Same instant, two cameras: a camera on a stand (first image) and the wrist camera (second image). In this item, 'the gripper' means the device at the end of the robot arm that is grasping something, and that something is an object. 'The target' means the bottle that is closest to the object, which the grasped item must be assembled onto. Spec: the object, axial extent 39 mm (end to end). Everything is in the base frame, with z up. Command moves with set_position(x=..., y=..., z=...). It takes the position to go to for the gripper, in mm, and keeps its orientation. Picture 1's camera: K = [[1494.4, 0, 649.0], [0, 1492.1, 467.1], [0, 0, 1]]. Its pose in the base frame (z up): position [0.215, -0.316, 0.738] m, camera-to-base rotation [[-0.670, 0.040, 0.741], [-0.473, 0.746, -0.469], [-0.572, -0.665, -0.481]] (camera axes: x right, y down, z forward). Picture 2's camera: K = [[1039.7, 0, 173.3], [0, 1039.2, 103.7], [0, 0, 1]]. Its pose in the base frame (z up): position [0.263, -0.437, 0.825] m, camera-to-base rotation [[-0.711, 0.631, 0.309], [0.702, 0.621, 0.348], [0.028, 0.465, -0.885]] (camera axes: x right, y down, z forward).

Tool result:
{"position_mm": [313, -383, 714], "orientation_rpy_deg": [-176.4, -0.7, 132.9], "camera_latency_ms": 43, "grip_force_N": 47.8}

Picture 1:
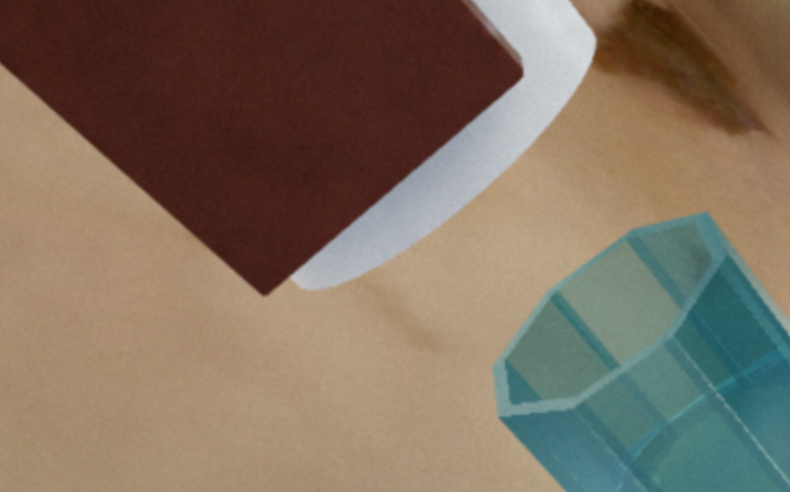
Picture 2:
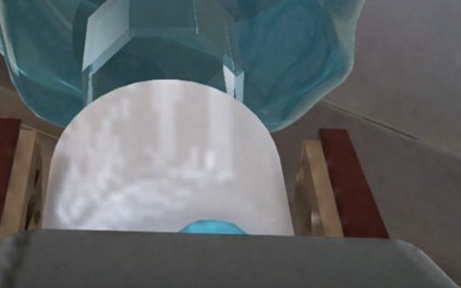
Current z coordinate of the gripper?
714
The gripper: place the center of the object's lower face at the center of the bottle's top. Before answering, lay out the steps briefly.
Now at [313, -383, 714]
Move by [-1, -2, -19]
x: 313 - 1 = 312
y: -383 - 2 = -385
z: 714 - 19 = 695
=> set_position(x=312, y=-385, z=695)
